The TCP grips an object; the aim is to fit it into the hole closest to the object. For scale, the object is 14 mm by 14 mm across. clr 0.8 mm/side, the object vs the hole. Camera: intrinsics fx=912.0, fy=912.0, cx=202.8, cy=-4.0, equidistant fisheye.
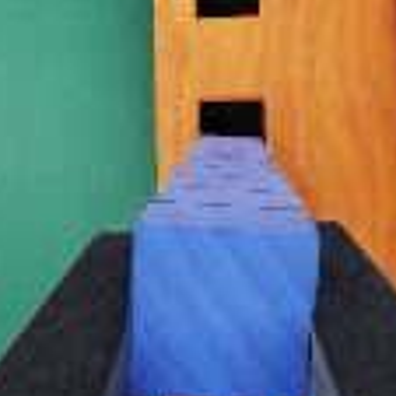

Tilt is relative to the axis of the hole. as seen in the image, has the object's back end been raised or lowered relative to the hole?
it's been lowered.

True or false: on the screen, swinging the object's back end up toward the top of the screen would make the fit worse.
False

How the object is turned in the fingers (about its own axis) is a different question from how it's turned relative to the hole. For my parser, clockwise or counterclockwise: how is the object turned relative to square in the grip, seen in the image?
clockwise

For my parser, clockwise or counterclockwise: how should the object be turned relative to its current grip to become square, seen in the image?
counterclockwise

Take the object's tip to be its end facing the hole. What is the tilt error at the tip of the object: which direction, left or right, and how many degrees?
Right, 2°

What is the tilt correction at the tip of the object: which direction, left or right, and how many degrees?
Left, 2°

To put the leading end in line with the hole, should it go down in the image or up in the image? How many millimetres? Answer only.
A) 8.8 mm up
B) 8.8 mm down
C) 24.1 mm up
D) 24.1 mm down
A

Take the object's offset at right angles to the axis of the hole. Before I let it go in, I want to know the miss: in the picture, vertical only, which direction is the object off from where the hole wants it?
Down

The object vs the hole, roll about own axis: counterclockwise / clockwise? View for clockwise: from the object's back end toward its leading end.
Clockwise

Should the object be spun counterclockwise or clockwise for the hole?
Counterclockwise
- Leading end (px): (229, 167)
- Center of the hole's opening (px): (233, 132)
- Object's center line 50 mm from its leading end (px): (228, 191)
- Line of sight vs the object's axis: 5°
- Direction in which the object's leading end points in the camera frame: [0.03, 0.10, 0.99]

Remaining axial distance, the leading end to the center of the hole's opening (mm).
Unclear from nearly end-on: roughly 2 to 25 mm. A look from the side would settle it.
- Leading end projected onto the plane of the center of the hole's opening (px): (228, 169)
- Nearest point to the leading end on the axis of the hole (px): (234, 129)
